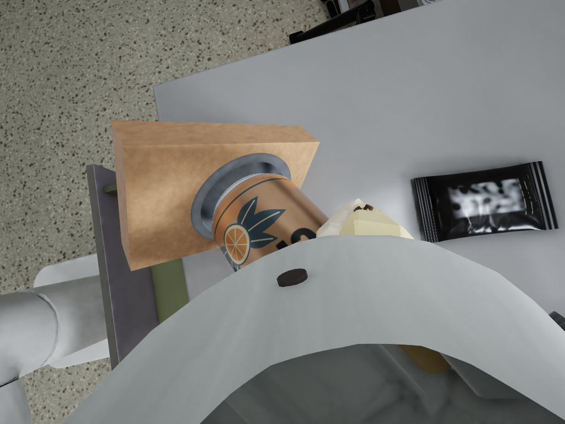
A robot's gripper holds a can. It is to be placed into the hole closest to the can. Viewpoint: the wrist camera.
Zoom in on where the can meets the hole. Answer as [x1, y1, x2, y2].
[170, 120, 360, 310]
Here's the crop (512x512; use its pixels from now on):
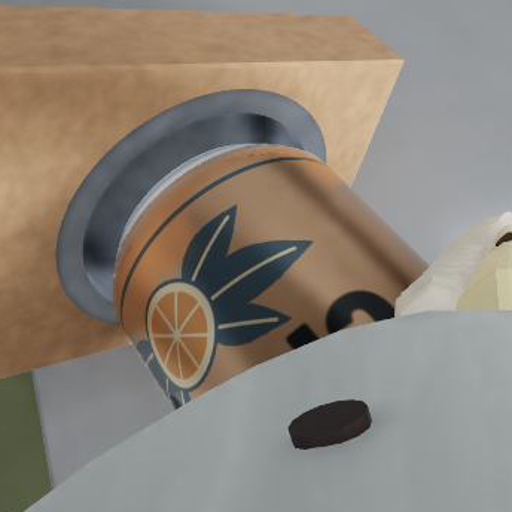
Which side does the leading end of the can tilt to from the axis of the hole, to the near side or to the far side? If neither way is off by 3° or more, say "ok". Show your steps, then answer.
Leading end at [210, 226]
30 mm back along its center line: [274, 304]
If it were straight, that would be at [271, 305]
The difference has a component of 1.0 px to the far side
At about 2.11 px/mm, that's 1.0 / 2.11 = 0.5 mm
Its tail end leans asin(0.5 / 30) = 1° that way, so its leading end points to the near side
Answer: ok
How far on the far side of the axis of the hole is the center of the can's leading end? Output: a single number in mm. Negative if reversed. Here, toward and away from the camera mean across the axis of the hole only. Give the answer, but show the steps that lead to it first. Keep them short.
Leading end at [210, 226], hole at [203, 219]
Gap along the axis ≈ 6.6 mm
Pushed straight in, it lands at [198, 210]
Its miss has a component of 9.8 px to the near side
Scale that way ≈ 2.38 px/mm
Offset = 9.8 / 2.38 = 4.1 mm
Answer: -4.1
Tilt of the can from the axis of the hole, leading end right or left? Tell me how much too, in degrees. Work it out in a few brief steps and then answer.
Leading end at [210, 226]
30 mm back along its center line: [274, 304]
If it were straight, that would be at [271, 305]
The difference has a component of 3.0 px right
At about 4.21 px/mm, that's 3.0 / 4.21 = 0.7 mm
Its tail end leans asin(0.7 / 30) = 1° that way, so its leading end points left
Answer: 1° left
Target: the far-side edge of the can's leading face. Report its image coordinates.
[244, 270]
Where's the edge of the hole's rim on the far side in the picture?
[245, 273]
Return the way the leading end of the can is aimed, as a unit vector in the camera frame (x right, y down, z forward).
[-0.57, -0.64, 0.52]
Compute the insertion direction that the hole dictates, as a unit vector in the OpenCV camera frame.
[-0.55, -0.64, 0.53]
